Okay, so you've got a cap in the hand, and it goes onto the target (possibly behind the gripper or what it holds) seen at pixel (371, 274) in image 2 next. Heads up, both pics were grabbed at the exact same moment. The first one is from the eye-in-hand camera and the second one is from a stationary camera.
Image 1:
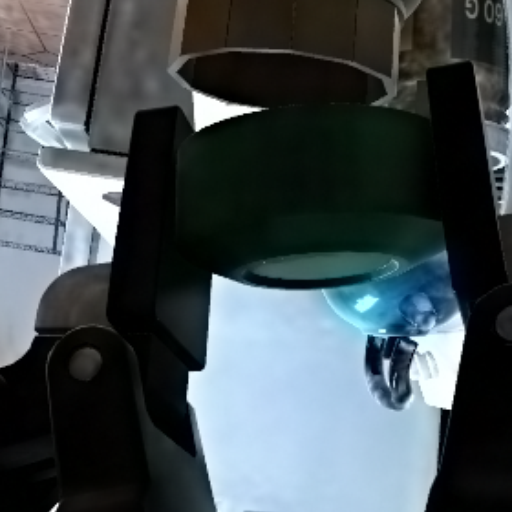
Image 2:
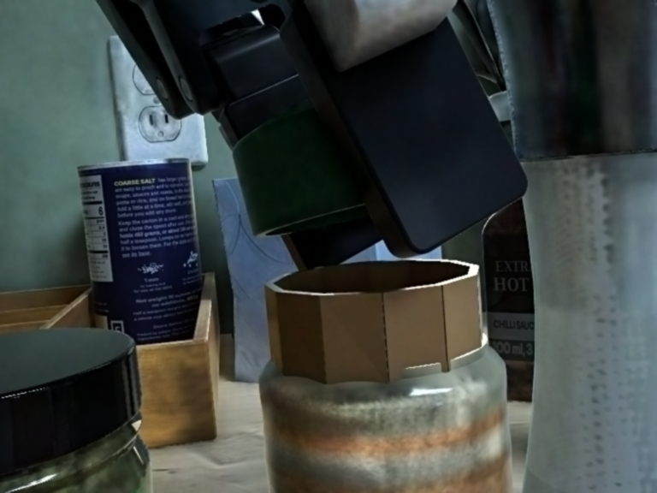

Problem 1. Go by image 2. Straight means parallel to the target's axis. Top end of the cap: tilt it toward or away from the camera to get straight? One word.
toward

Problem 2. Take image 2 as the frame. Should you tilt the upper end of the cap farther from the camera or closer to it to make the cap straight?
closer

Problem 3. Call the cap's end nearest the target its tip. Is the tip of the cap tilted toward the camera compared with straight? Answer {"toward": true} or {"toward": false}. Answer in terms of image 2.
{"toward": true}

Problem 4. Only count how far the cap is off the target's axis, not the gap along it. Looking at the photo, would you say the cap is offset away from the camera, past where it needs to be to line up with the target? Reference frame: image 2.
Yes

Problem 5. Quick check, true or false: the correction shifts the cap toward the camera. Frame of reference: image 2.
True

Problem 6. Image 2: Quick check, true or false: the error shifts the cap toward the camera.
False

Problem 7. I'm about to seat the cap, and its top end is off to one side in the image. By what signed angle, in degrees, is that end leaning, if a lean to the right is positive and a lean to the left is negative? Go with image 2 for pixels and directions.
-9.1°
